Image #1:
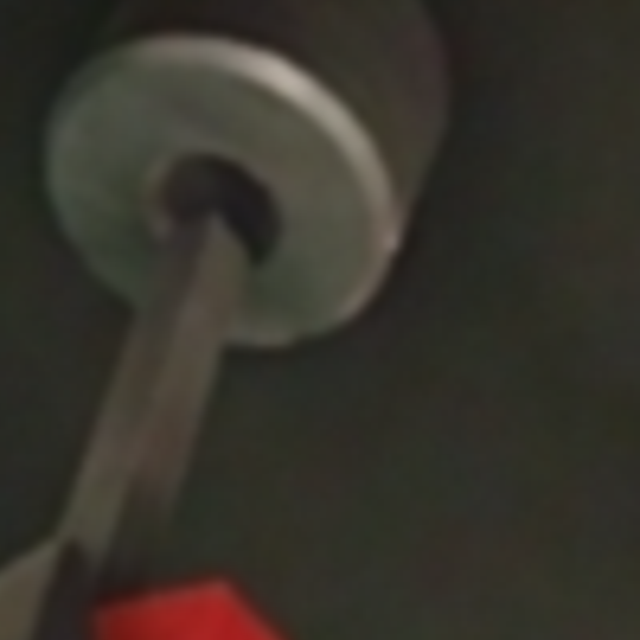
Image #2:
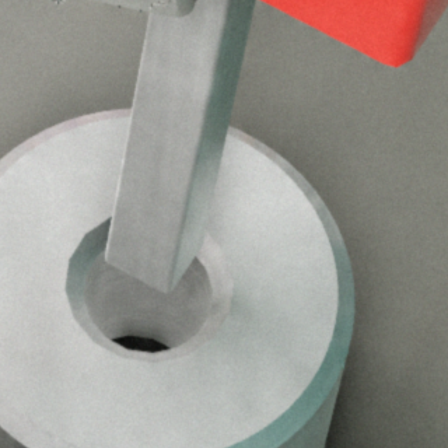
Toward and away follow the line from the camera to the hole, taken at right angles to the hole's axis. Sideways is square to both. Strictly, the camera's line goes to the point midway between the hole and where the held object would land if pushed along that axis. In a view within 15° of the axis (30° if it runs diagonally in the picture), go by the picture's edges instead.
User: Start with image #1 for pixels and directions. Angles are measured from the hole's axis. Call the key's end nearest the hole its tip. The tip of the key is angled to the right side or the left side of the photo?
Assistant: It is angled to the left side.
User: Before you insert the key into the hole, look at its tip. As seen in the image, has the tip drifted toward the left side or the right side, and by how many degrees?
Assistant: The left side, 6.9 degrees
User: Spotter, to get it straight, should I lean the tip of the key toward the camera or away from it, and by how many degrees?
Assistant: Away from the camera, 3.3°
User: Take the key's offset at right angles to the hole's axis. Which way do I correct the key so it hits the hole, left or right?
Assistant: left
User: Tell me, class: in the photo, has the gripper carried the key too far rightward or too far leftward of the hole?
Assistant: It has carried it too far rightward.
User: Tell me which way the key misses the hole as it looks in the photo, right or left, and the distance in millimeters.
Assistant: Right, 1.5 millimeters
